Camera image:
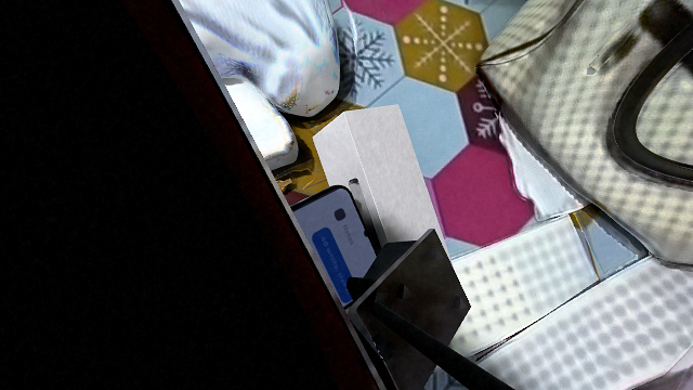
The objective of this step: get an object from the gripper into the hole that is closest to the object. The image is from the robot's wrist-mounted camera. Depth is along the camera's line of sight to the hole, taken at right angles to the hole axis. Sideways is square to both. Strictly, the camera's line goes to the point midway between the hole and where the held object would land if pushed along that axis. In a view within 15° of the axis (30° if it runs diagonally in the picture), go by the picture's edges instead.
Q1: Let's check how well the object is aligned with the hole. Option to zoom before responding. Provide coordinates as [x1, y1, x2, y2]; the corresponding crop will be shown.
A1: [270, 120, 490, 340]
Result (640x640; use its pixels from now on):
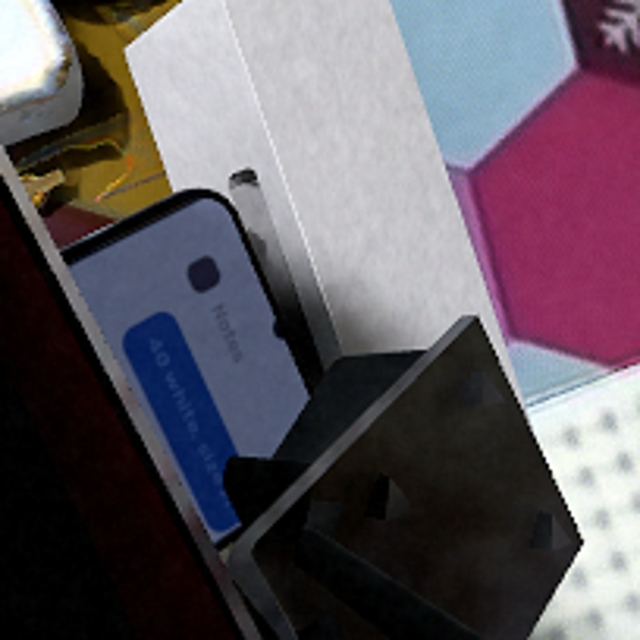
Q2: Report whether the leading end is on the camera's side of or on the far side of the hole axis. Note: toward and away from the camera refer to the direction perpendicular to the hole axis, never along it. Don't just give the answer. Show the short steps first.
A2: Leading end at (281, 322), hole at (291, 325)
Gap along the axis ≈ 6.3 mm
Pushed straight in, it lands at (302, 311)
Its miss has a component of 15.7 px towards the camera
Scale that way ≈ 2.6 px/mm
Offset = 15.7 / 2.6 = 6.0 mm
So: Camera's side
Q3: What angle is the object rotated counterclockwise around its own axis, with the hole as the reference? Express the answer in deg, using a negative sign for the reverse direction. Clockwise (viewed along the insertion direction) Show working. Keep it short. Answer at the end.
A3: Across its leading end, its midline runs from (226, 193) to (333, 442)
Matched to the hole, that would run from (221, 193) to (340, 446)
So it's rolled about 6° clockwise
So: -6
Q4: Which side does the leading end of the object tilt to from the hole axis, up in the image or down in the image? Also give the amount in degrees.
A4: Up, 3 deg
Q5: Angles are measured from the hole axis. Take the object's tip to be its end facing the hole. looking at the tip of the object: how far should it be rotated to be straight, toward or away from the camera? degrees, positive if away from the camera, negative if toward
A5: +15°
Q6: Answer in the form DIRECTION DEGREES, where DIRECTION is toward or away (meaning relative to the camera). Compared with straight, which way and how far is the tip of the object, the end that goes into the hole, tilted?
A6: toward 15
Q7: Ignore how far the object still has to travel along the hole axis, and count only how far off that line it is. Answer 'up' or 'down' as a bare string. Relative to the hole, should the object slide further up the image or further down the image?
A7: down
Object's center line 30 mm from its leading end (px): (164, 392)
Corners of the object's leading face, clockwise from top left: (219, 193), (234, 192), (342, 448), (324, 437)
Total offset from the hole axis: 6.3 mm
